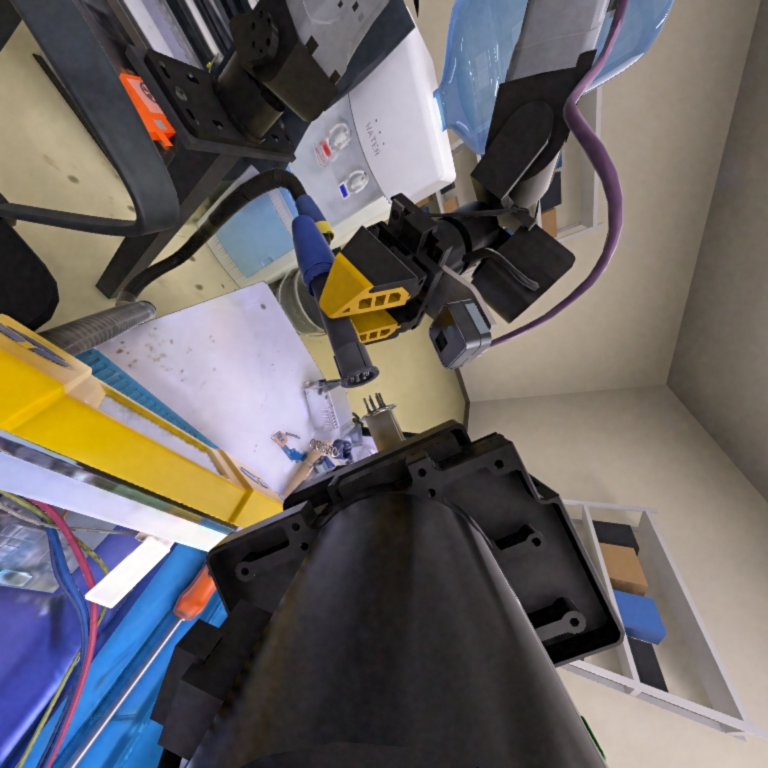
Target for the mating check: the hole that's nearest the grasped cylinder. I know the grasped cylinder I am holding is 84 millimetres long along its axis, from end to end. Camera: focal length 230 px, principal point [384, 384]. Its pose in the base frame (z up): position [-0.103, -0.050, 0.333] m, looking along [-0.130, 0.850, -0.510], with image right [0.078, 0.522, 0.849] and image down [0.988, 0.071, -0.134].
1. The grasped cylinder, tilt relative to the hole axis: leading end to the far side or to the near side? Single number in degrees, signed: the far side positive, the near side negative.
-4.4

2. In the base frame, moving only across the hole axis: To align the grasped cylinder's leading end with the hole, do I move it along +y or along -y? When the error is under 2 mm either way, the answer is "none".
-y

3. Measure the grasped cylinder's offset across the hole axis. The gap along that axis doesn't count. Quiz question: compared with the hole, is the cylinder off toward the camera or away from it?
Away from it

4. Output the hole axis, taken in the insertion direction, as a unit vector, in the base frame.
[-0.94, 0.00, -0.33]

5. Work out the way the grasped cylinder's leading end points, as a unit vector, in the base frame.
[-0.94, -0.08, -0.32]

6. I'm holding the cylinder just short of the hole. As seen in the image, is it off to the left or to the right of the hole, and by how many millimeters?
To the right, 3 mm

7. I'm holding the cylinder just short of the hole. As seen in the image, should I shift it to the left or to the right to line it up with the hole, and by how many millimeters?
To the left, 3 mm

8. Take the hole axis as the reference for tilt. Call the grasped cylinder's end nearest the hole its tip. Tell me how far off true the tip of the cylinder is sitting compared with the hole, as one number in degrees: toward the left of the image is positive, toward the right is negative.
2.1°

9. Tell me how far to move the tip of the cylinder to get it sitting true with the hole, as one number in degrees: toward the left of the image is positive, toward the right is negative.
-2.1°

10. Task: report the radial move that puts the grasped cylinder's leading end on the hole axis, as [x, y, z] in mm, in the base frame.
[0.1, -4.8, -0.4]
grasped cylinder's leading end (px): [371, 396]
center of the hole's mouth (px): [360, 379]
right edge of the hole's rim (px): [374, 374]
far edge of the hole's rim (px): [362, 383]
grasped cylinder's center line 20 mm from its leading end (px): [381, 421]
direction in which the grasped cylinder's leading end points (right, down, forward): [-0.39, -0.90, 0.22]
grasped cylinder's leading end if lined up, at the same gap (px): [366, 396]
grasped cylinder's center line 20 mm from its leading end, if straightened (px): [380, 421]
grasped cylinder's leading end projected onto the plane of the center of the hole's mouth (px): [364, 379]
